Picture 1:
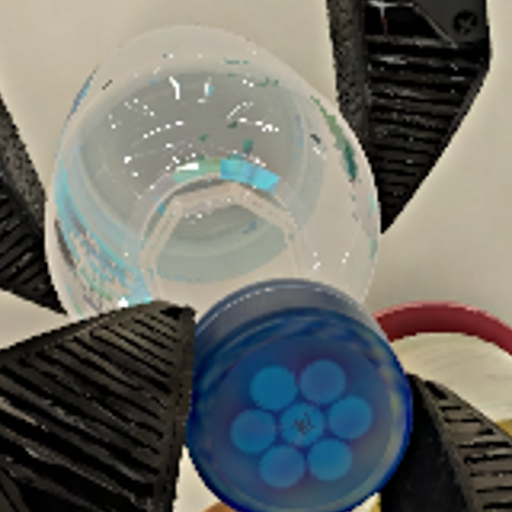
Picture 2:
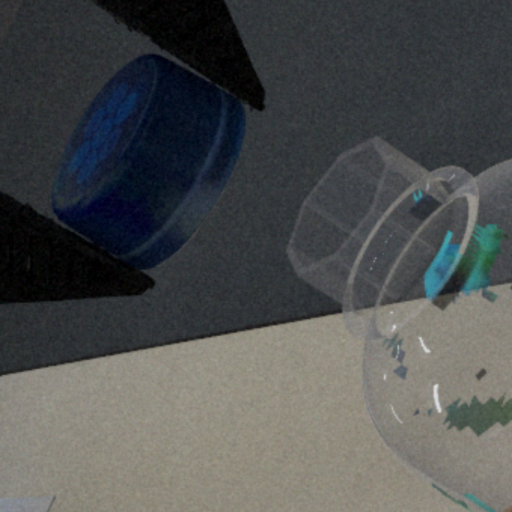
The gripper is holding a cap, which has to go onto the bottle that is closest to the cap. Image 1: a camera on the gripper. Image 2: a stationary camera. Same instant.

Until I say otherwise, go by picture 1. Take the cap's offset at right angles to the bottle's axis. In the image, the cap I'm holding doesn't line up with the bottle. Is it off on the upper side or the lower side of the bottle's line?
lower
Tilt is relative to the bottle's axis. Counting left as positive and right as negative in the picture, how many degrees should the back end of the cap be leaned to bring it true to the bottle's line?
2°
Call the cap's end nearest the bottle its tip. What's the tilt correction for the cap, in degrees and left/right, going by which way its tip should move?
2° right
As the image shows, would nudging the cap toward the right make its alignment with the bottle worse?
Yes
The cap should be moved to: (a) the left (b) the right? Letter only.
a
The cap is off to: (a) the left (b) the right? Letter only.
b
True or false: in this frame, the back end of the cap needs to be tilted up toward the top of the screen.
True
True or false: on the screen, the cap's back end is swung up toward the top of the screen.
False
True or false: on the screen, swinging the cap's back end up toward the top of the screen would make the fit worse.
False
